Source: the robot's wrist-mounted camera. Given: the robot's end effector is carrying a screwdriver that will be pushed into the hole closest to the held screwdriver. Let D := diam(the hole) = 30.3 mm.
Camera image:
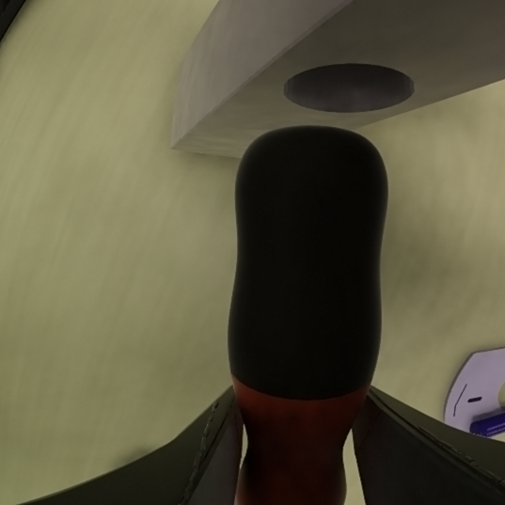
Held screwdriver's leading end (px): (313,132)
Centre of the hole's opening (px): (349,92)
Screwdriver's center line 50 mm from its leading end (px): (301,374)
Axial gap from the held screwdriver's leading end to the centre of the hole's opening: 1.14 cm
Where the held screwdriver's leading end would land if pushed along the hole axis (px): (313,79)
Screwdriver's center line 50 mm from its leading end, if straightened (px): (304,377)

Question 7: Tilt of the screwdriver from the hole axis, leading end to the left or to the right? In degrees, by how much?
Right, 1°

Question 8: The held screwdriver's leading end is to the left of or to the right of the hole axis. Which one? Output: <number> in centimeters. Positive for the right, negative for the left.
-0.77

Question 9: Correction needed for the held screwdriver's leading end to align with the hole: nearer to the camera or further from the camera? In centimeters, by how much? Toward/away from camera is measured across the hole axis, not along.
Further, 0.76 cm

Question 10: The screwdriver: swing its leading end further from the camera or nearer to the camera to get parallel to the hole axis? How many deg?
Further, 1°
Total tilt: 2°
